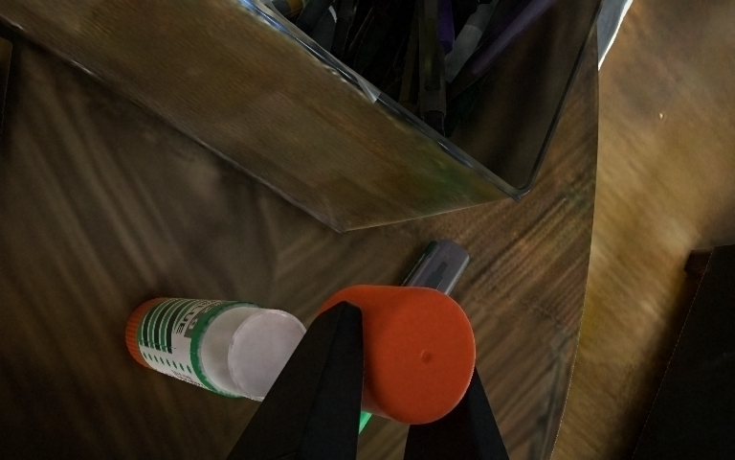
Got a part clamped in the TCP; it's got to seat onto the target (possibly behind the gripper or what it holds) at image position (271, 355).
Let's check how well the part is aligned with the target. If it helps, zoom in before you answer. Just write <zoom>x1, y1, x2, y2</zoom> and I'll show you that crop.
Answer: <zoom>170, 180, 450, 460</zoom>
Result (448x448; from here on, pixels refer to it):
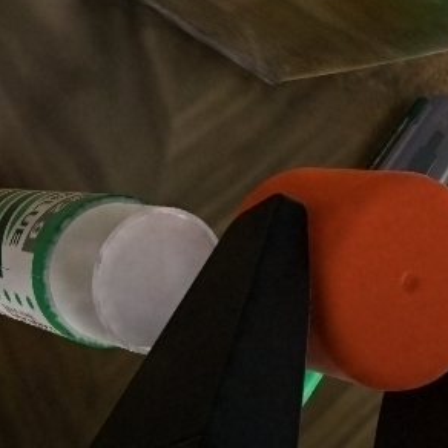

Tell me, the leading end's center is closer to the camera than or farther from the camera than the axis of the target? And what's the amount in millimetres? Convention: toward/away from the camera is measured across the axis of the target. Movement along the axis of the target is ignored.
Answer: 4 mm farther

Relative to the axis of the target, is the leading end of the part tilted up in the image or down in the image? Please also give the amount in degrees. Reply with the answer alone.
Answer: 0.6° up
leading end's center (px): (306,265)
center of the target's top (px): (161,280)
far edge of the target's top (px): (226,291)
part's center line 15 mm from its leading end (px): (370,275)
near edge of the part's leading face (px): (221,249)
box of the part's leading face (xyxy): [219, 167, 385, 363]
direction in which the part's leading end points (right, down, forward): [-0.53, 0.05, 0.85]
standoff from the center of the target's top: 35 mm
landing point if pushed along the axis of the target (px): (192,249)
